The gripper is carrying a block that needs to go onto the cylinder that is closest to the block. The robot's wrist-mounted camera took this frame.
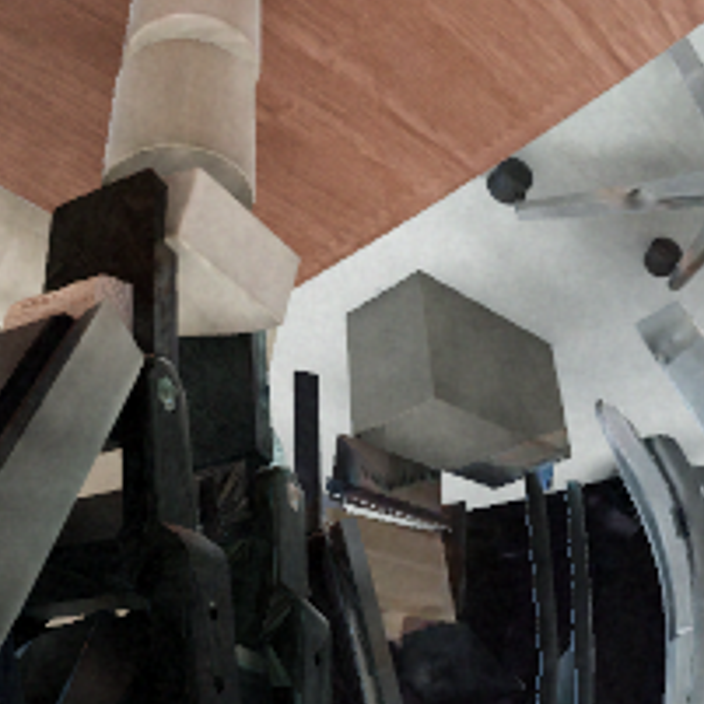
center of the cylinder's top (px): [176, 200]
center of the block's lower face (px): [192, 229]
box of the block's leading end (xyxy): [84, 164, 303, 281]
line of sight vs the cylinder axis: 50°
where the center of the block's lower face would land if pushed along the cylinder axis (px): [194, 203]
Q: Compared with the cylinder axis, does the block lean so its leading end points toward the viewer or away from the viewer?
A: toward
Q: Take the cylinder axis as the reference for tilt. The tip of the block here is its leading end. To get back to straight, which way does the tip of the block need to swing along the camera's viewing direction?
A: Away from the camera
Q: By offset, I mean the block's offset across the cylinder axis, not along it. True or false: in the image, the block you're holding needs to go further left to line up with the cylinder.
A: True
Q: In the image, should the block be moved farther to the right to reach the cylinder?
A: No
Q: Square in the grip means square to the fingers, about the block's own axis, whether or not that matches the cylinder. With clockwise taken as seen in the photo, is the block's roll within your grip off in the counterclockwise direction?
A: Yes
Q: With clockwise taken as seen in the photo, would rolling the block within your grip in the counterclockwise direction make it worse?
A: Yes
